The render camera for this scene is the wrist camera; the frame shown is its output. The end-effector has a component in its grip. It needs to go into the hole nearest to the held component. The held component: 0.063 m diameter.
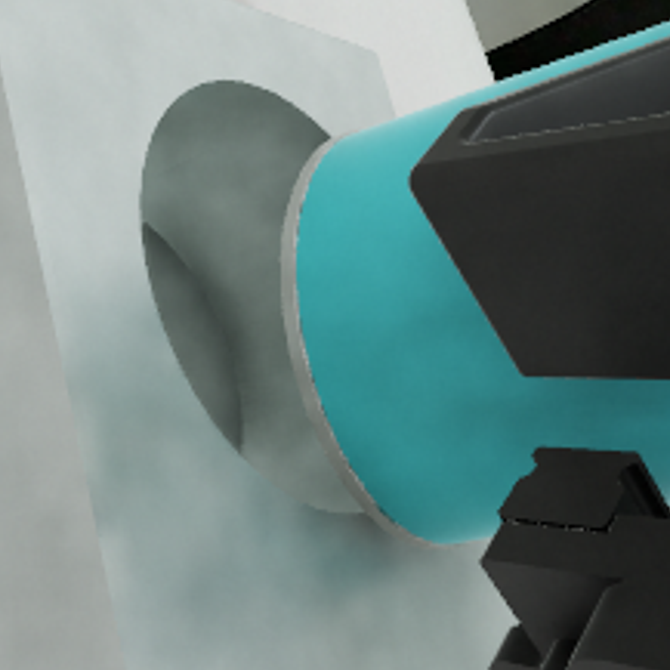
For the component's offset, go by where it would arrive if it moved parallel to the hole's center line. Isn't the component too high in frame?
No

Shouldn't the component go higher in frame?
Yes

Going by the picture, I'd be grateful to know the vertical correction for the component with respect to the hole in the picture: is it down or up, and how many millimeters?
Up, 12.0 mm

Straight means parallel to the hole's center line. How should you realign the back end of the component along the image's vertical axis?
Tilt it up

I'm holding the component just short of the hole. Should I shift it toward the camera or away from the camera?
I should shift it toward the camera.

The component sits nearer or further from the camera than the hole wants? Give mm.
Further, 15.9 mm.

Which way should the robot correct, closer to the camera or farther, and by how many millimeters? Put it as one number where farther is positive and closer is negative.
-15.9 mm
